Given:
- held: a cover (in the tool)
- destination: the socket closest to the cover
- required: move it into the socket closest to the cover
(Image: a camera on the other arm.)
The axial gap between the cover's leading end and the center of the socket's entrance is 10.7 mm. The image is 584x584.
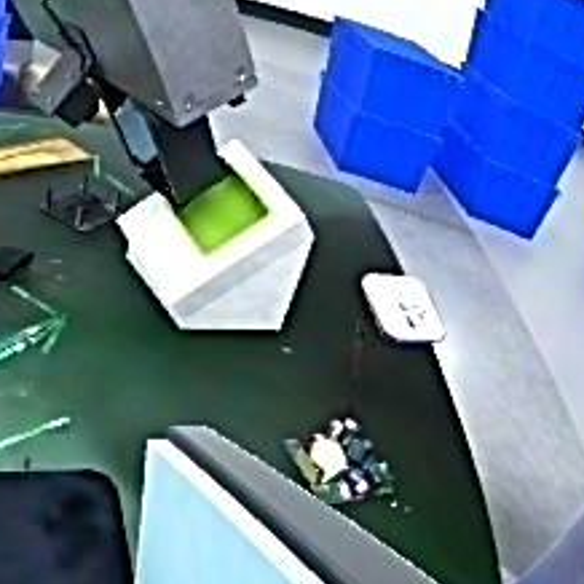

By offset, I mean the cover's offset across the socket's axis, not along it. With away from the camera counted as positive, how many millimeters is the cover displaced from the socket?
26.9 mm
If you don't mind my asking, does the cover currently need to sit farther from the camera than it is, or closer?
closer
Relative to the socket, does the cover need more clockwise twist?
Yes.
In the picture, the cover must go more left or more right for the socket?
More right
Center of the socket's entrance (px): (216, 206)
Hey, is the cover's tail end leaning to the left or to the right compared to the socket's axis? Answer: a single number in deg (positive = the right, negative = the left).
-6
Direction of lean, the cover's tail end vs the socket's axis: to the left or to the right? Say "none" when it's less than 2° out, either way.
Left
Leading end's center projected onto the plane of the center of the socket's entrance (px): (190, 181)
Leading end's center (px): (183, 170)
